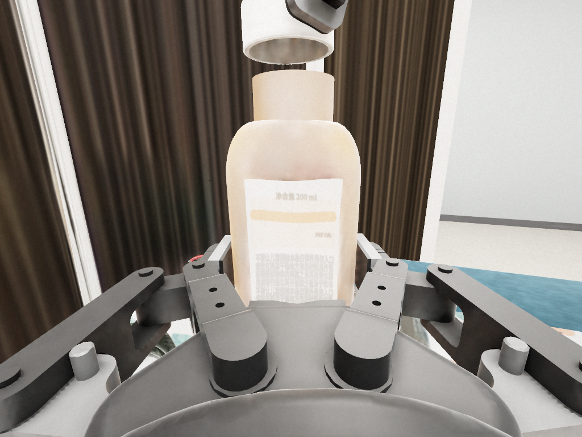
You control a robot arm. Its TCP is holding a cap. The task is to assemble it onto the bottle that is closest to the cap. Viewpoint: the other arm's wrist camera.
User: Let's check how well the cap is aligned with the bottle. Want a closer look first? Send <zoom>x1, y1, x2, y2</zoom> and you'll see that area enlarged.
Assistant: <zoom>220, 0, 380, 160</zoom>
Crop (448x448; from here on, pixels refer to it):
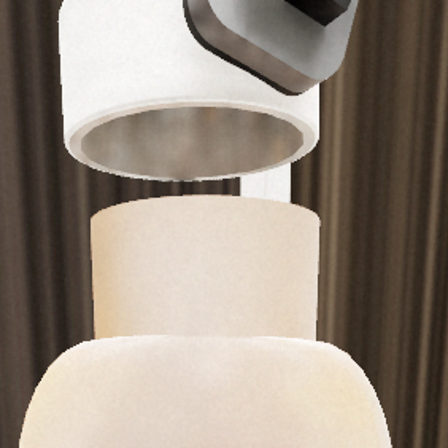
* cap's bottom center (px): [192, 147]
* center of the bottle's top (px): [204, 225]
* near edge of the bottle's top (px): [205, 194]
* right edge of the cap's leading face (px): [317, 143]
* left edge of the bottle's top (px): [89, 226]
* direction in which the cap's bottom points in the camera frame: [0.03, 0.96, 0.28]
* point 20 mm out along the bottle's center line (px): [203, 82]

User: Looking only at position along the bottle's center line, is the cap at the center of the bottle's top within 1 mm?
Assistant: no
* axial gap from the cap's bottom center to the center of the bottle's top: 1.27 cm
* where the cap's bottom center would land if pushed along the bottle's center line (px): [192, 232]

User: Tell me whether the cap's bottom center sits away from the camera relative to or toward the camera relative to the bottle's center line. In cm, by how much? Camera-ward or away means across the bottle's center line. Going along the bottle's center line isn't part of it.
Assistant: 0.54 cm away

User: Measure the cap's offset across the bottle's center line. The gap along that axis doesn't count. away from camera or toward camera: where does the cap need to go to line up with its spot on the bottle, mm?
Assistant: toward camera, 5.4 mm

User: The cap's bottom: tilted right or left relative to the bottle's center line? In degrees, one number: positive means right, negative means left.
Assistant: 1

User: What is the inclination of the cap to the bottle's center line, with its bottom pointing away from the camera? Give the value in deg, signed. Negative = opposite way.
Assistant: 1
